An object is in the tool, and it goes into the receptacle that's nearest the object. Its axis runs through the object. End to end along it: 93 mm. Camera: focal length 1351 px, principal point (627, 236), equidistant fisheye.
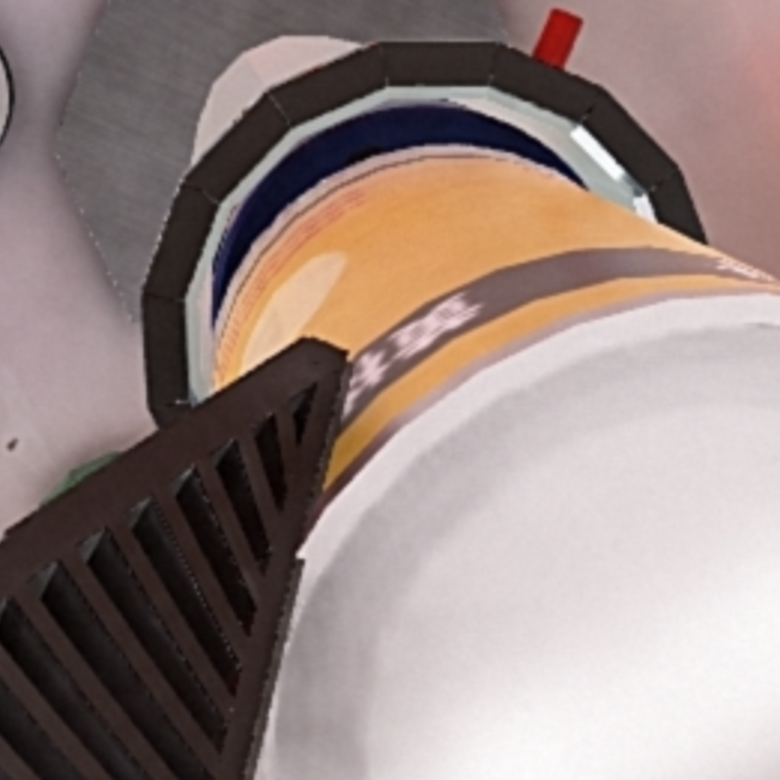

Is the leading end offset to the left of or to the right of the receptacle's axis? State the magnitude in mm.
Left, 0.2 mm
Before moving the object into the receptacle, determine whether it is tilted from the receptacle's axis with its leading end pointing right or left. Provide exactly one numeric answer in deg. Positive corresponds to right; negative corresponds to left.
-1
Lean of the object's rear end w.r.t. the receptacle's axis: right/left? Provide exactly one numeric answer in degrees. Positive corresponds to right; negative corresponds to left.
1
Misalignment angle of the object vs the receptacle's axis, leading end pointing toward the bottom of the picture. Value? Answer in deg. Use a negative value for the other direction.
0
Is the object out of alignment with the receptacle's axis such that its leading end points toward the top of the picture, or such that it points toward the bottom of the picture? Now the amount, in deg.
0°
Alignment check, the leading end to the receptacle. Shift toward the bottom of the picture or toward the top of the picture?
Up
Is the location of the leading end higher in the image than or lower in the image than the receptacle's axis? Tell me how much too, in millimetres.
Lower, 4.7 mm
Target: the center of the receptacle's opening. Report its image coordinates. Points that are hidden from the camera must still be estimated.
(441, 339)
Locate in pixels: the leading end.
(445, 381)
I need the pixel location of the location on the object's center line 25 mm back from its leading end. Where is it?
(486, 440)
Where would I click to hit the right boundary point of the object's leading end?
(669, 362)
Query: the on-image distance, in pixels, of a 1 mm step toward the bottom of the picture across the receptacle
7.4
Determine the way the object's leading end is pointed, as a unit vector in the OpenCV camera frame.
[-0.31, -0.16, 0.94]
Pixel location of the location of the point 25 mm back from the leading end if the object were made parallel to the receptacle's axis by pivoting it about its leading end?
(483, 439)
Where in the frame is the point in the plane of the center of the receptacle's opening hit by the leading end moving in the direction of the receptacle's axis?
(440, 374)
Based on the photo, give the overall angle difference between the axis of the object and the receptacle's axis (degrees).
1°
